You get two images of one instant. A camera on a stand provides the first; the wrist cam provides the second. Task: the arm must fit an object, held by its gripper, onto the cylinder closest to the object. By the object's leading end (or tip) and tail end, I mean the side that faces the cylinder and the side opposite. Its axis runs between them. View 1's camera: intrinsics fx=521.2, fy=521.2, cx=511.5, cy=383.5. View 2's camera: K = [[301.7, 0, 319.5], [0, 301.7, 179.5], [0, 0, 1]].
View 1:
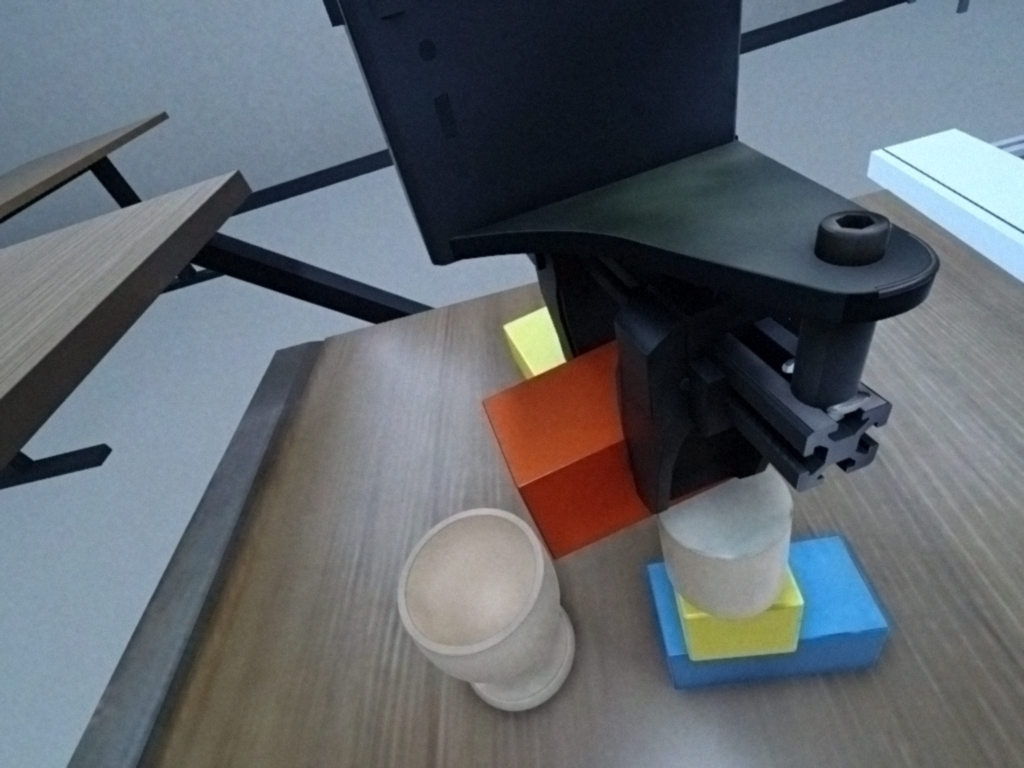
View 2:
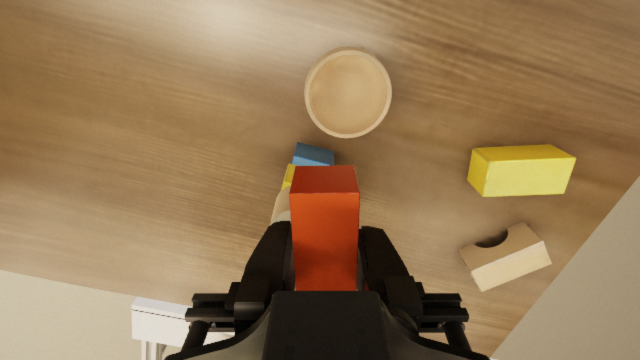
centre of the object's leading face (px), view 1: [643, 463]
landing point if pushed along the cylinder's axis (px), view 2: [325, 216]
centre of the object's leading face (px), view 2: [325, 217]
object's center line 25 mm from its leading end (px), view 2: [325, 247]
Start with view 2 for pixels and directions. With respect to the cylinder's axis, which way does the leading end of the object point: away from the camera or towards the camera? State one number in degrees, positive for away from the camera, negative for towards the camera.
1
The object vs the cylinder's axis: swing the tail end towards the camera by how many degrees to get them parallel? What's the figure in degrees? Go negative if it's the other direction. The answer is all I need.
-1
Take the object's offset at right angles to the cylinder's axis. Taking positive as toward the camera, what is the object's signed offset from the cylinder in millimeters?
+12.1 mm
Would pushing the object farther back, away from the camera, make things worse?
No
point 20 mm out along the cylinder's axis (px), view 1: [718, 443]
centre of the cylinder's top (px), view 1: [720, 498]
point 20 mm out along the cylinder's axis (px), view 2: [292, 257]
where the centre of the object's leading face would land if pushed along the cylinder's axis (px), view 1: [643, 466]
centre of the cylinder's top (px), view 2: [295, 232]
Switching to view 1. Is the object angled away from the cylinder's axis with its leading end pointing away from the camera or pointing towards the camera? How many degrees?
0°
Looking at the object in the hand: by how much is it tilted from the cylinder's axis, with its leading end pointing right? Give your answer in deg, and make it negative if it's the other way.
1
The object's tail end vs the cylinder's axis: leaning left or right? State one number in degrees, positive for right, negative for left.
-1
